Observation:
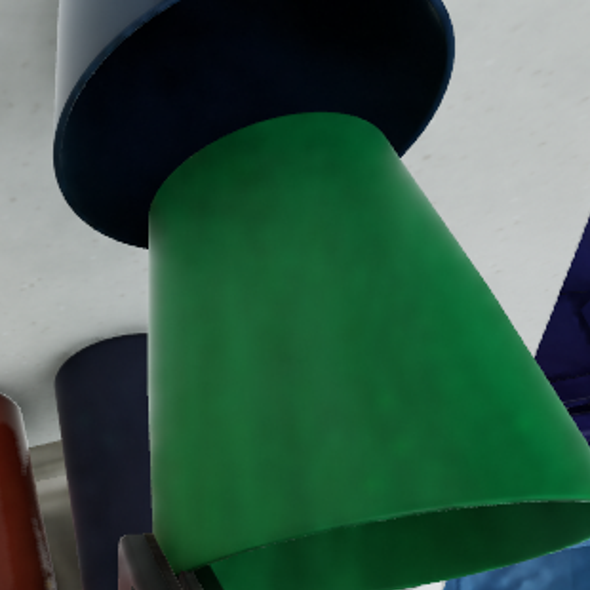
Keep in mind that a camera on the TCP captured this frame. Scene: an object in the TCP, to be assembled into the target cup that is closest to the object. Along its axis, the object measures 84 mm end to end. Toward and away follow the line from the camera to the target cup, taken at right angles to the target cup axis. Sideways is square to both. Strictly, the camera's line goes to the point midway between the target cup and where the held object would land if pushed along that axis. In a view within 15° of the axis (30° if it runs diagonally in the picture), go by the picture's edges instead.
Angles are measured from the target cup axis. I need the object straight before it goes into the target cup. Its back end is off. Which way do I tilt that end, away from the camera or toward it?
Toward the camera.
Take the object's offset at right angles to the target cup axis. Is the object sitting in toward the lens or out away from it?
out
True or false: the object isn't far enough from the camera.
False
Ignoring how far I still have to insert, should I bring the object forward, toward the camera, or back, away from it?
I should bring it forward.
